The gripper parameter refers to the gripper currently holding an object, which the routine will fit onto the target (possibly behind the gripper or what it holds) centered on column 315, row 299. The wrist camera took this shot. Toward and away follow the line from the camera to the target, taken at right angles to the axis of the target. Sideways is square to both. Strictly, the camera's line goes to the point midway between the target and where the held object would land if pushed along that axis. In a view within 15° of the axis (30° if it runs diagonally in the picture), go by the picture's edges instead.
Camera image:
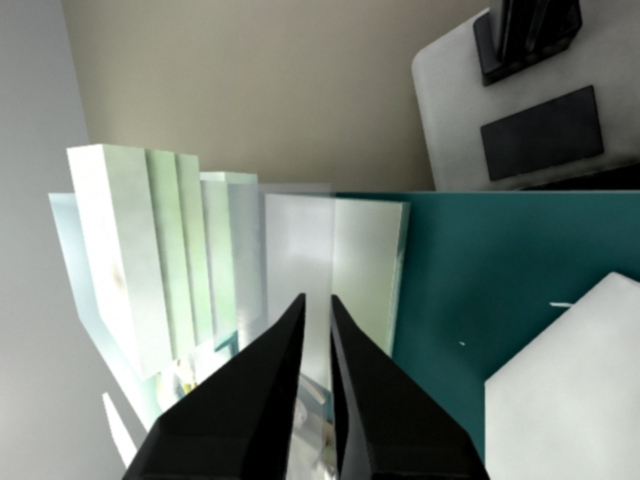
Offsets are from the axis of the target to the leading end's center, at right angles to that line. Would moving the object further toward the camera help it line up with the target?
No

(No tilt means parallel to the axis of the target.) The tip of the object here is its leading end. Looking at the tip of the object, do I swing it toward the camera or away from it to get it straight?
Away

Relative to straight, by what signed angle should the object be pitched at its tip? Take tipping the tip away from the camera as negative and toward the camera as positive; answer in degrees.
-15°

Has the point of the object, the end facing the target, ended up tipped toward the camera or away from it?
Toward the camera

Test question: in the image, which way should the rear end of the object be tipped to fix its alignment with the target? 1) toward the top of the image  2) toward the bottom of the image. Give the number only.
2
